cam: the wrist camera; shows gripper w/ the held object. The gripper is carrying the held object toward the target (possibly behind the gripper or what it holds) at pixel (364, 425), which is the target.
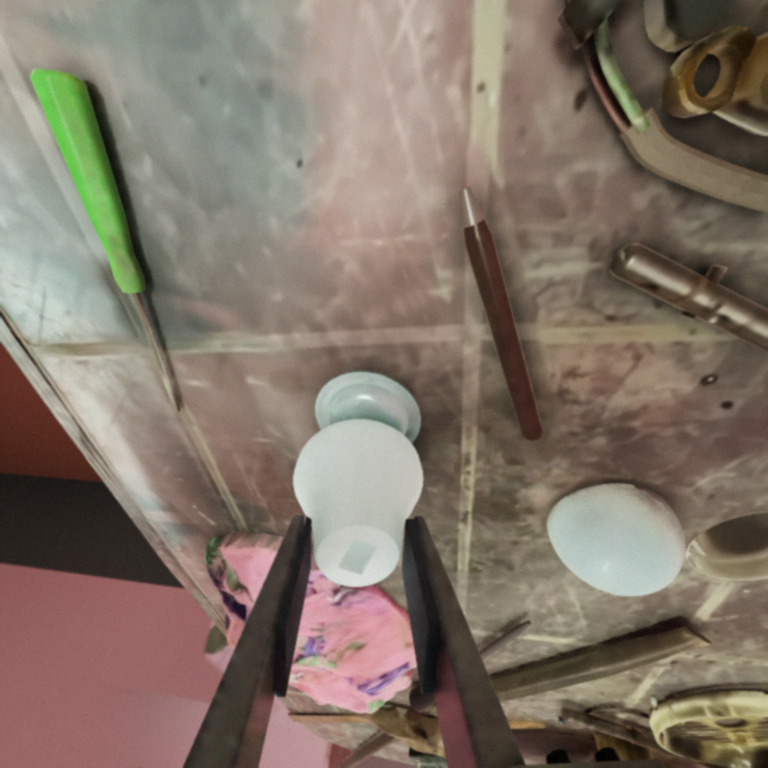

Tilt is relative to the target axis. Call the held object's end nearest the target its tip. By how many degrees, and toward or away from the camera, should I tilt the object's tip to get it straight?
13.2 degrees, toward the camera.
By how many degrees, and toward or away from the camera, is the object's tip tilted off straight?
13.2 degrees, away from the camera.
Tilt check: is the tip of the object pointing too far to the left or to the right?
left
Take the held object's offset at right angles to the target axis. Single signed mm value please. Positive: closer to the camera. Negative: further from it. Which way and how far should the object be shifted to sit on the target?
21
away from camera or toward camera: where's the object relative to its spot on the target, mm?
away from camera, 21 mm
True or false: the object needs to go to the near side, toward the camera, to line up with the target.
True
